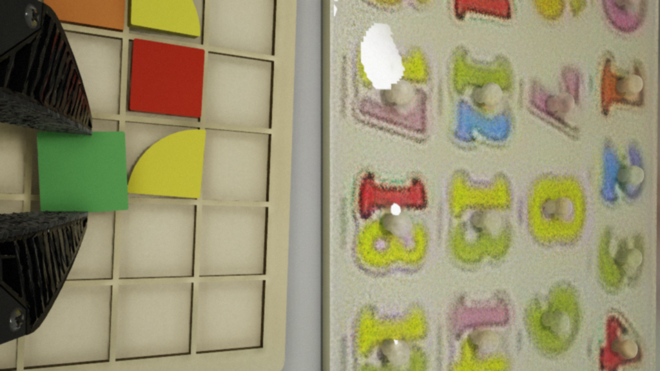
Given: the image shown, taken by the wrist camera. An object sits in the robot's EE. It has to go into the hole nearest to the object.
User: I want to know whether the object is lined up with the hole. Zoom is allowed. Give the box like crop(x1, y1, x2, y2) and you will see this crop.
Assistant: crop(0, 30, 220, 250)
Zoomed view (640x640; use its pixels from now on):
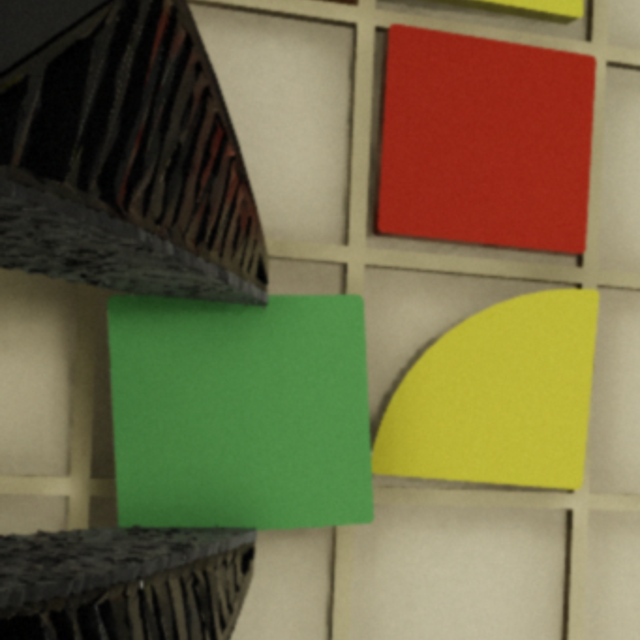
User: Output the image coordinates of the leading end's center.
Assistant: [241, 413]
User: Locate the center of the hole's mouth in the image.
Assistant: [222, 367]
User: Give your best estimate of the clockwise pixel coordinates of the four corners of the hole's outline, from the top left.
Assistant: [99, 239], [349, 261], [339, 486], [88, 478]
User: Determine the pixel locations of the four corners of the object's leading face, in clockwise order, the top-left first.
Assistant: [106, 298], [357, 297], [367, 521], [118, 536]
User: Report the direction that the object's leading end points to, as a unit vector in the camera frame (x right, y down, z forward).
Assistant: [-0.47, -0.01, 0.88]
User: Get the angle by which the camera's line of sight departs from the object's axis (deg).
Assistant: 5°
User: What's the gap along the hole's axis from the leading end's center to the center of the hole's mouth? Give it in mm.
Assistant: Hard to tell when looking along the axis: about 8 to 31 mm. A side view would help.
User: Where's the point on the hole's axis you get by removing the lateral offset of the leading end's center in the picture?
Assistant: [231, 362]
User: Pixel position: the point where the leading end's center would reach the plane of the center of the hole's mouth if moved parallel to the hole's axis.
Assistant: [232, 414]
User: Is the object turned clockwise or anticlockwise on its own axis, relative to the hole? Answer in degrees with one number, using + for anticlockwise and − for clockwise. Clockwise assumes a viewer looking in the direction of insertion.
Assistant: 5
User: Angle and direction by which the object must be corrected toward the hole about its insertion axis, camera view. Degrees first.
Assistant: 5° clockwise
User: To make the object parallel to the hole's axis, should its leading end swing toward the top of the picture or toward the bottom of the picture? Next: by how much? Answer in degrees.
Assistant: 0°
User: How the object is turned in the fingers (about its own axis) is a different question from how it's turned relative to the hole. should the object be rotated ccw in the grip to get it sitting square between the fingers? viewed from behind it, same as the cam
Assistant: no
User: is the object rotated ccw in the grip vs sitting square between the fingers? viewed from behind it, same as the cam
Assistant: yes
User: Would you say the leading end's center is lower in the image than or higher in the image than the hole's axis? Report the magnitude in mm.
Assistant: Lower, 5.8 mm
